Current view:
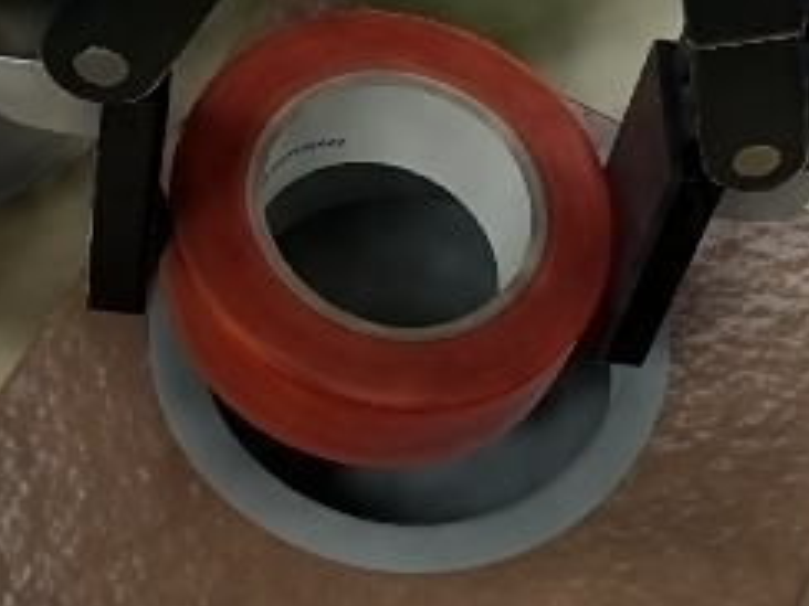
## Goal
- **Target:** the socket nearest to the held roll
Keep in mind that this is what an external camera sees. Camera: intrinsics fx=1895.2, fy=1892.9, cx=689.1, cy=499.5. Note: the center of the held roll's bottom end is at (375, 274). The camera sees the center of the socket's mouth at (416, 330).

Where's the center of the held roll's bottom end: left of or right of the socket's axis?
left

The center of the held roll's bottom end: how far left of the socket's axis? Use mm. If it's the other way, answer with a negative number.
5.7

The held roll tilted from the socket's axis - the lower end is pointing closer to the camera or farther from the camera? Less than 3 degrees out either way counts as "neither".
neither

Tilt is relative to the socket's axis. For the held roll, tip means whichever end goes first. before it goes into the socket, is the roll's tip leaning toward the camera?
no
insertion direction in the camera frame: [-0.18, 0.38, 0.91]
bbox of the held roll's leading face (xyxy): [160, 94, 576, 469]
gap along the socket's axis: 4.5 mm
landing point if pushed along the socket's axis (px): (374, 291)
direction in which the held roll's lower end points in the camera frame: [-0.30, 0.34, 0.89]

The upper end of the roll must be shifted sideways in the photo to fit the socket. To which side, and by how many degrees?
Left, 7.4°

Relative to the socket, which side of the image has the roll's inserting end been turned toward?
Left

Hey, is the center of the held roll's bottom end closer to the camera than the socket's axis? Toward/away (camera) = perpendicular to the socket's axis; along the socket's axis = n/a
no

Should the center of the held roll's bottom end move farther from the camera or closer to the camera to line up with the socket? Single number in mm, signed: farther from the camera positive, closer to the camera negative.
-5.2
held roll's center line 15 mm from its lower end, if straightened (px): (378, 213)
